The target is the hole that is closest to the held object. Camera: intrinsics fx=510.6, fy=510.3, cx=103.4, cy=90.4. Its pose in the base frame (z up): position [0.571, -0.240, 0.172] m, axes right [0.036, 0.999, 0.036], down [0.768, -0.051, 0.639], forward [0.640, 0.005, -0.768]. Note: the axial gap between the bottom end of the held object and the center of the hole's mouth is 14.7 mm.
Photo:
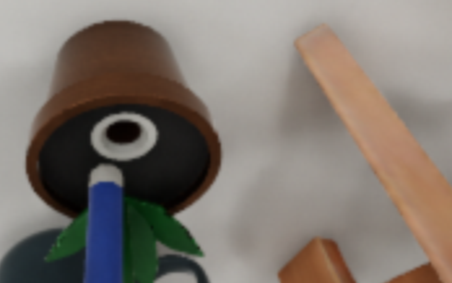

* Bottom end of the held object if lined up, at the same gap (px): [127, 170]
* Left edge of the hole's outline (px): [101, 139]
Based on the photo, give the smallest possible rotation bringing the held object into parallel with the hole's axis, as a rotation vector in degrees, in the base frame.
[-4, -5, 0]
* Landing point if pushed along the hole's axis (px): [104, 139]
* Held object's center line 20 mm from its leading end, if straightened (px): [109, 226]
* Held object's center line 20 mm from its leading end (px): [105, 229]
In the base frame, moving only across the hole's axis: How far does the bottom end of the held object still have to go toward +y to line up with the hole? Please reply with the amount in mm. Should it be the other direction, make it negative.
6.5
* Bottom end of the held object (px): [106, 172]
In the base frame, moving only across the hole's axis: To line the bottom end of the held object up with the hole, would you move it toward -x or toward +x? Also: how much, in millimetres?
-x, 0.3 mm
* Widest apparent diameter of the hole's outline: 45 px
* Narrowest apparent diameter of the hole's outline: 32 px
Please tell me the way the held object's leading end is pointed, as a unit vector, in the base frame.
[-0.08, 0.07, -0.99]
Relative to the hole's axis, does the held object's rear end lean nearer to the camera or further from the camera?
Further
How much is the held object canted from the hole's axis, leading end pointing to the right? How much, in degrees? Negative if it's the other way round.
3.9
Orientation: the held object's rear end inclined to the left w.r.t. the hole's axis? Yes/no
Yes
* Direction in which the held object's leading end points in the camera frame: [0.03, -0.70, 0.71]
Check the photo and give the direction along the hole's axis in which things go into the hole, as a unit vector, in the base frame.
[0.00, 0.00, -1.00]
